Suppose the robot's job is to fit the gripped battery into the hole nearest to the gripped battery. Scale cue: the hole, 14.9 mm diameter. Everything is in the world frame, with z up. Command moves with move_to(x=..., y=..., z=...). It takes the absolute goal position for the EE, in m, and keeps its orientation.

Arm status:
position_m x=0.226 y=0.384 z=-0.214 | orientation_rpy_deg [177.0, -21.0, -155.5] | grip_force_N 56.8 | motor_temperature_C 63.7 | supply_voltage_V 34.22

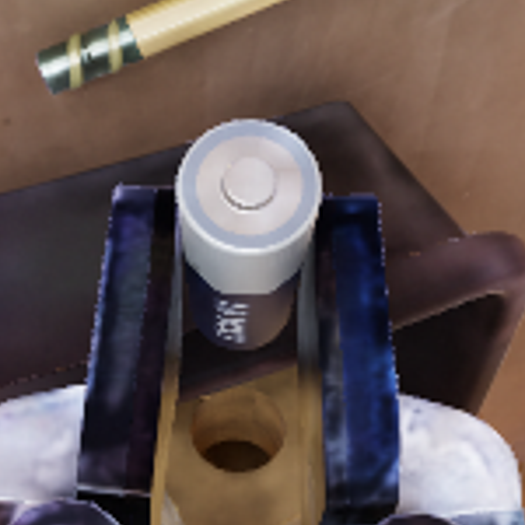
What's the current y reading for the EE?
0.384

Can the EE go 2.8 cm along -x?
move_to(x=0.198, y=0.384, z=-0.214)
